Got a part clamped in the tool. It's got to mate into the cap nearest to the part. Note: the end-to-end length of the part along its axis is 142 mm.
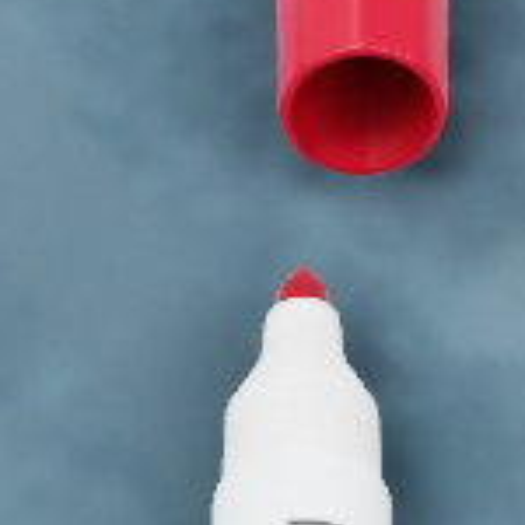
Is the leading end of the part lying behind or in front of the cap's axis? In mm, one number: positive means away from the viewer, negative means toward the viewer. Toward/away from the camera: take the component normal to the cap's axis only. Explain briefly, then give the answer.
Leading end at (302, 273), cap at (362, 114)
Gap along the axis ≈ 18.5 mm
Pushed straight in, it lands at (304, 127)
Its miss has a component of 12.9 px away from the viewer
Scale that way ≈ 8.48 px/mm
Offset = 12.9 / 8.48 = 1.5 mm
So: 1.5
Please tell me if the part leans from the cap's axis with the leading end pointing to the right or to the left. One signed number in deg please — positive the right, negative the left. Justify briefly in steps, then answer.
Leading end at (302, 273)
20 mm back along its center line: (302, 447)
If it were straight, that would be at (300, 447)
The difference has a component of 1.3 px to the right
At about 12.05 px/mm, that's 1.3 / 12.05 = 0.1 mm
Its back end leans asin(0.1 / 20) = 0° that way
So: 0
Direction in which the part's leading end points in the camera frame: [0.01, -0.84, 0.55]
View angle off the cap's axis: 42°
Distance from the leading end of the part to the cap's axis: 5.5 mm
